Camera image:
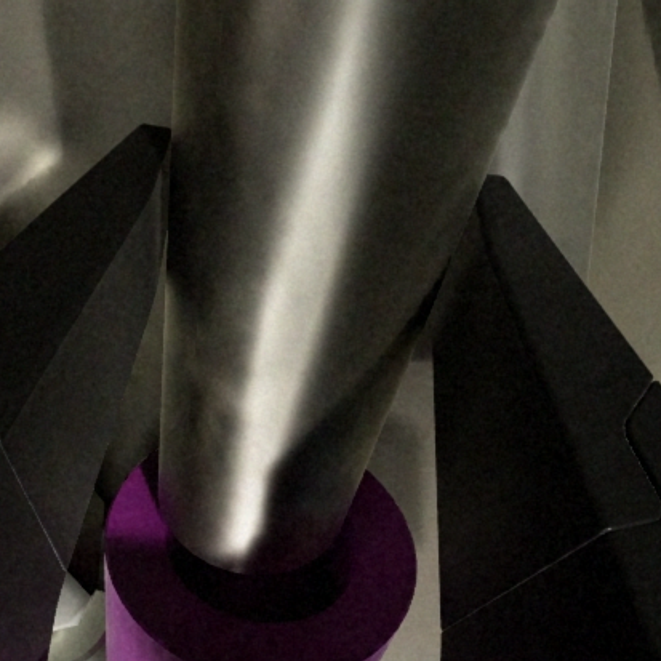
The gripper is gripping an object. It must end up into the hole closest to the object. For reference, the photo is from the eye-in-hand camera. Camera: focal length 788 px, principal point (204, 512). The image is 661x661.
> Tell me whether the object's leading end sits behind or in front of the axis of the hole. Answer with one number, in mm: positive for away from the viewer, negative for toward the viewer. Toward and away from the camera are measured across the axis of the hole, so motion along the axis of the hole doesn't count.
+7
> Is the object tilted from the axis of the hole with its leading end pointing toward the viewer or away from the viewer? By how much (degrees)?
away, 4.6°
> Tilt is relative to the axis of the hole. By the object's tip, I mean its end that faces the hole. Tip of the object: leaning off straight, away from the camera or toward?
Away
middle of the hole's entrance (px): (262, 537)
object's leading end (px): (251, 495)
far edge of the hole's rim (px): (278, 466)
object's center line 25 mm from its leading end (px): (271, 403)
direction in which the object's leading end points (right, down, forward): [-0.07, 0.54, 0.84]
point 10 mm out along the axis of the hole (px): (271, 502)
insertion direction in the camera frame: [-0.09, 0.61, 0.79]
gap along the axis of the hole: 2 mm
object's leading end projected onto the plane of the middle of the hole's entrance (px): (249, 503)
